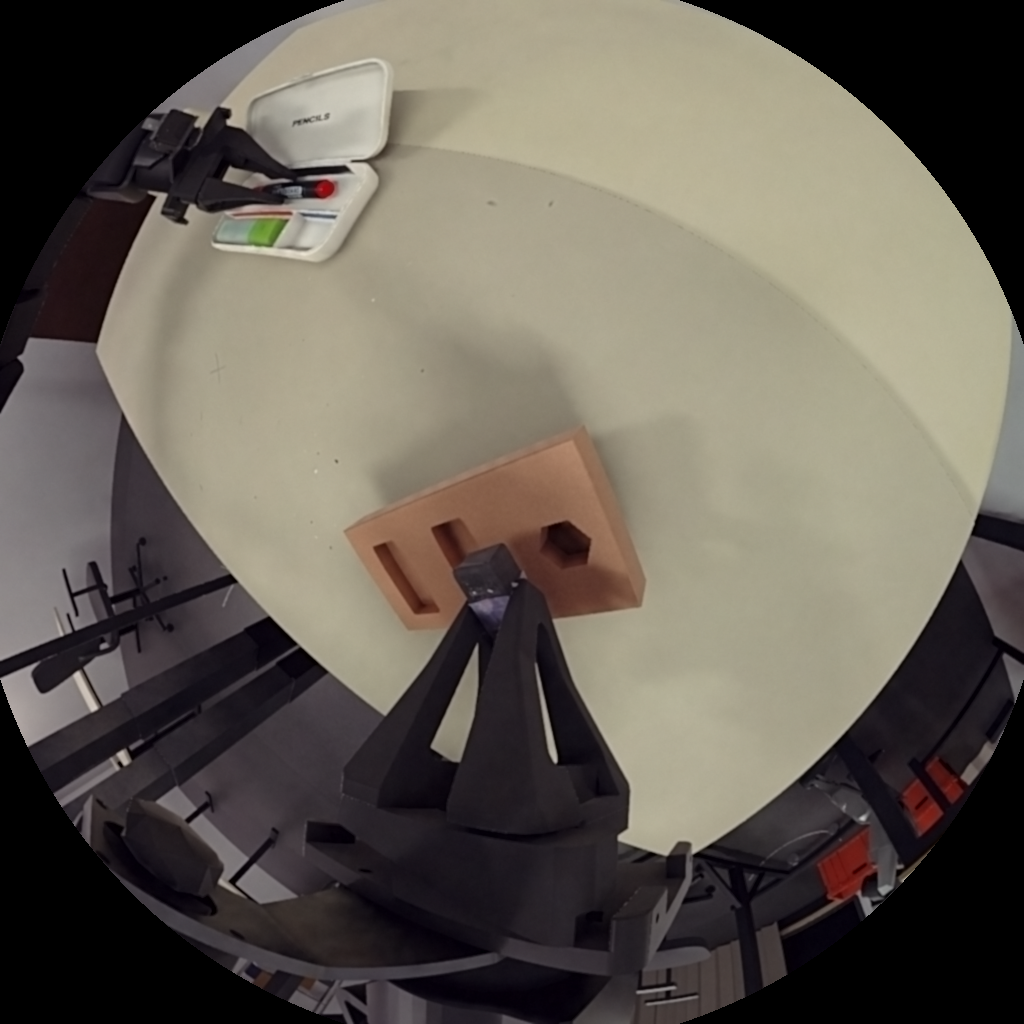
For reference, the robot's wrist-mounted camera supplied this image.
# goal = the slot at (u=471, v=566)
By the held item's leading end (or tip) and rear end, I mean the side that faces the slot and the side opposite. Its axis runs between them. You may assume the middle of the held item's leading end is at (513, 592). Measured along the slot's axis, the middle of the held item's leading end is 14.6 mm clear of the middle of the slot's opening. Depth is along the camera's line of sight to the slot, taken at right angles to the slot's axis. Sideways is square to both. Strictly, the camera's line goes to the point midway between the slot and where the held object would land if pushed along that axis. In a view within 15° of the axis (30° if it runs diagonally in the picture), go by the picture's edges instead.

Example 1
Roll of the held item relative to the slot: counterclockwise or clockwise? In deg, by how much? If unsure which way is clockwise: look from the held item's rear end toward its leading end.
0°
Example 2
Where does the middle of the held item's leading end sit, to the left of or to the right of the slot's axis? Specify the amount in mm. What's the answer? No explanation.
19.1 mm right
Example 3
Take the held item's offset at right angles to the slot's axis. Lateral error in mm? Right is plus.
19.1 mm
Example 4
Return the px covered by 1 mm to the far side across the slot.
1.6
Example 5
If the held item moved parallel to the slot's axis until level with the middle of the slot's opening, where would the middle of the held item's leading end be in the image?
(528, 569)
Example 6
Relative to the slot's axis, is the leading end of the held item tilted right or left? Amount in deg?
4° left
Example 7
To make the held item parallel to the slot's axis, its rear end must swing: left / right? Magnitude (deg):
4° left
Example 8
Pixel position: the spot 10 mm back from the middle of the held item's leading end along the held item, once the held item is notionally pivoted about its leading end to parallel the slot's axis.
(502, 610)
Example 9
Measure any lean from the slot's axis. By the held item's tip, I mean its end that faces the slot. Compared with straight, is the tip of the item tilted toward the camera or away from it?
The tip is tilted 4° away from the camera.
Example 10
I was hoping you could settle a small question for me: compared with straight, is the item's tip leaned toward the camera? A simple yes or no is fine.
No
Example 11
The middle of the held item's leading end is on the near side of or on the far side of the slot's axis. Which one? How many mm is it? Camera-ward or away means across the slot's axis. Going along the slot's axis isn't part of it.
18.2 mm to the near side
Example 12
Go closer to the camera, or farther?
Farther.
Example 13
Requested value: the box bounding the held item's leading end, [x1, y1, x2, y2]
[471, 542, 555, 635]
